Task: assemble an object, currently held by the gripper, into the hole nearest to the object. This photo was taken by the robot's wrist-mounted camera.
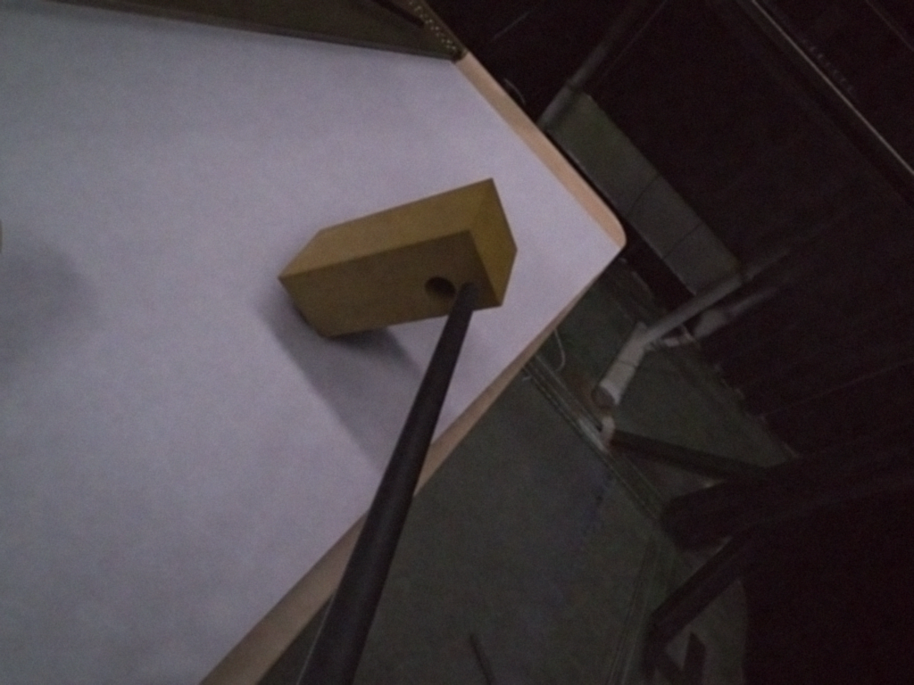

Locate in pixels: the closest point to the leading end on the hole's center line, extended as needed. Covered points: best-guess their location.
(438,294)
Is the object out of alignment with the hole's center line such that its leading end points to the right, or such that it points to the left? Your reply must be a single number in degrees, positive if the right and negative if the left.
0
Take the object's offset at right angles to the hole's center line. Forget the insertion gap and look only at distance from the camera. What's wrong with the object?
Too close to the camera.
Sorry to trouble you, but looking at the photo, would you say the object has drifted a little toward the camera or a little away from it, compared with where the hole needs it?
toward
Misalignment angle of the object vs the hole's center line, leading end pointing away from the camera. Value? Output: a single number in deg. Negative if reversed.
1
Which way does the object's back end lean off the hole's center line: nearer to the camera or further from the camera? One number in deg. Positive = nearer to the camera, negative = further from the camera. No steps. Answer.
1
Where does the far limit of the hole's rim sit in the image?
(436,301)
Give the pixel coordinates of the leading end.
(470,287)
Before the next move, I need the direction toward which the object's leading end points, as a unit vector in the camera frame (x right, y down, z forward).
[0.23, -0.65, 0.72]
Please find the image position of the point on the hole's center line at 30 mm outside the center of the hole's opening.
(391,399)
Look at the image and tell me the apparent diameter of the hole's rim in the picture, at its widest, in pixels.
32
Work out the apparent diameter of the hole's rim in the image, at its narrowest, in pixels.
25
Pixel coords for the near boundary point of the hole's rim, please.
(444,278)
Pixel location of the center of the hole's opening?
(440,290)
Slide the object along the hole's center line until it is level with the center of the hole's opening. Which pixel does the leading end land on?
(472,282)
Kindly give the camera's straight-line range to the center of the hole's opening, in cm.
9.5 cm
